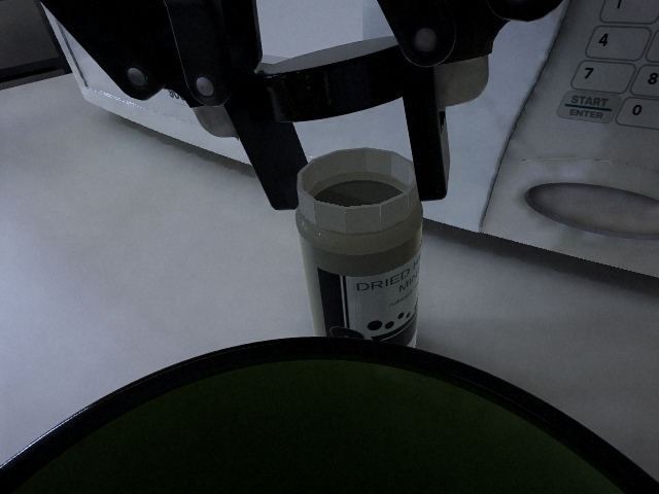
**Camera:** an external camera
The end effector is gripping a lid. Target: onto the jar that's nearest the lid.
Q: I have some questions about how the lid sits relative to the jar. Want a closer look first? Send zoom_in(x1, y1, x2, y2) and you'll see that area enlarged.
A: zoom_in(230, 10, 460, 240)
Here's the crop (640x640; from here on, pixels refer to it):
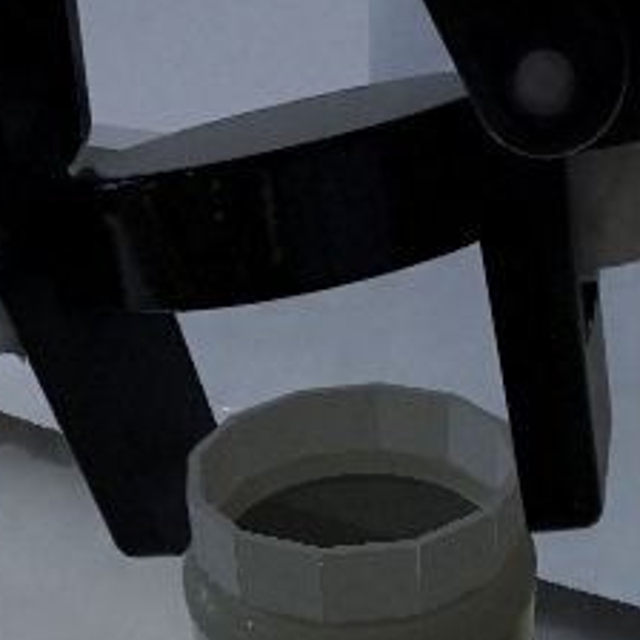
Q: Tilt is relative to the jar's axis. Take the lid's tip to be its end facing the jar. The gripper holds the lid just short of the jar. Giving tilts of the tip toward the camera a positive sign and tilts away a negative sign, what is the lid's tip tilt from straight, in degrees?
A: +9°
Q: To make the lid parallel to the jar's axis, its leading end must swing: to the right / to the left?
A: left
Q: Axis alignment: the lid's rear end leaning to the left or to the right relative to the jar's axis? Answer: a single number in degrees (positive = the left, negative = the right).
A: 8
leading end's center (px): (312, 244)
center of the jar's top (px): (352, 459)
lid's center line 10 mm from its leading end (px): (292, 140)
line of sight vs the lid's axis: 80°
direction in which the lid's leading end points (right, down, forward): [0.21, 0.86, 0.47]
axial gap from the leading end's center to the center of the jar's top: 24.2 mm
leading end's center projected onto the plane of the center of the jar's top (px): (326, 454)
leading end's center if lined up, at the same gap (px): (342, 247)
